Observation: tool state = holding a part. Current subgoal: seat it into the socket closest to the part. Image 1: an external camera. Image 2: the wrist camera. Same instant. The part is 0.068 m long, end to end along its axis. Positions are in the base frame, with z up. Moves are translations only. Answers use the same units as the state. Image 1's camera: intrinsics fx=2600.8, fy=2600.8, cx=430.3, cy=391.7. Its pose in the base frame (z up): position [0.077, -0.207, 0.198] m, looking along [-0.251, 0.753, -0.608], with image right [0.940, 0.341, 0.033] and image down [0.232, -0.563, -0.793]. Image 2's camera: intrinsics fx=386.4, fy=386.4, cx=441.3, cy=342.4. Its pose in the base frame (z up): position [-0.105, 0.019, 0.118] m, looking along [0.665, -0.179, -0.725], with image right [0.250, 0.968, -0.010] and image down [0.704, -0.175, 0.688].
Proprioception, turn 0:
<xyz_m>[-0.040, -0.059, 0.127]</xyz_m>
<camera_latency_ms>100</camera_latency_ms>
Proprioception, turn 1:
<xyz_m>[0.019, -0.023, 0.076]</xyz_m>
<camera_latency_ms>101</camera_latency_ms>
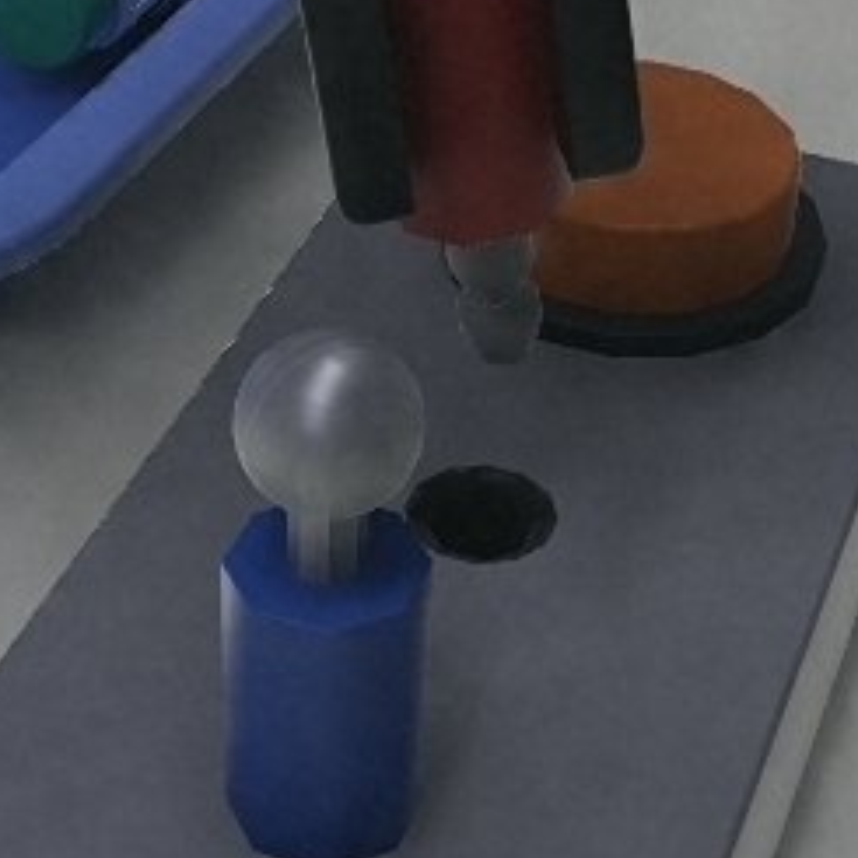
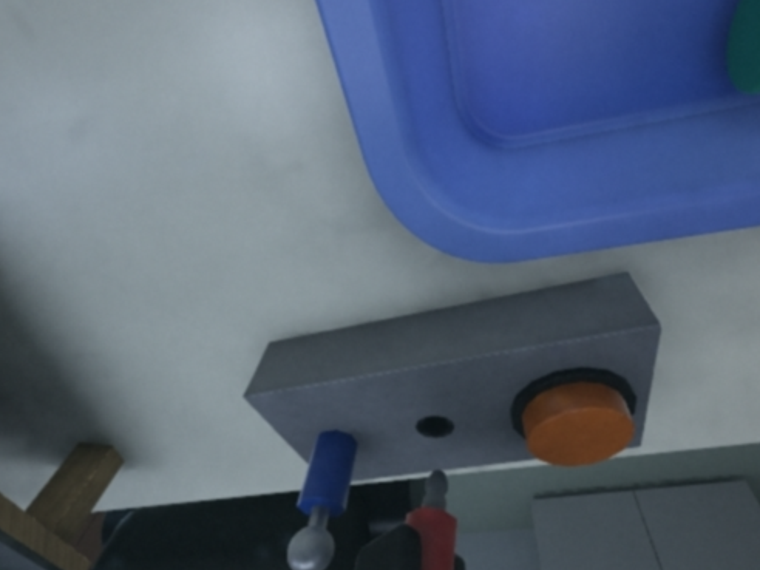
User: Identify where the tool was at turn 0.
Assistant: [-0.040, -0.059, 0.127]

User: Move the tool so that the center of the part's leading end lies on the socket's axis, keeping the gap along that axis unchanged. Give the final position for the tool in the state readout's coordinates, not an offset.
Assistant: [0.018, -0.025, 0.076]

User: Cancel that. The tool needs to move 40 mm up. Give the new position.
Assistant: [0.019, -0.023, 0.116]
